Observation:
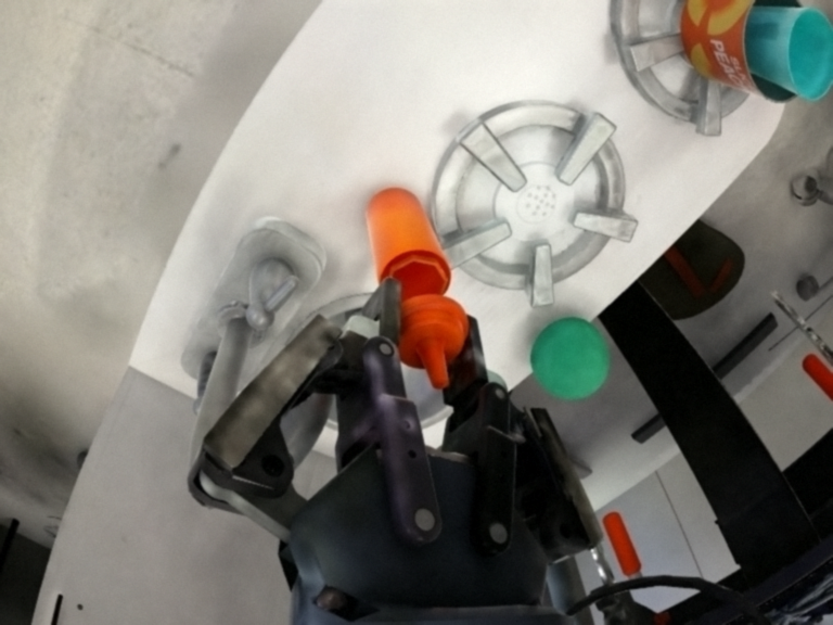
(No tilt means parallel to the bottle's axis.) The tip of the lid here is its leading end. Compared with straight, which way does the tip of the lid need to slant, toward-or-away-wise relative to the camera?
Away from the camera
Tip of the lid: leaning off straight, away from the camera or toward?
Toward
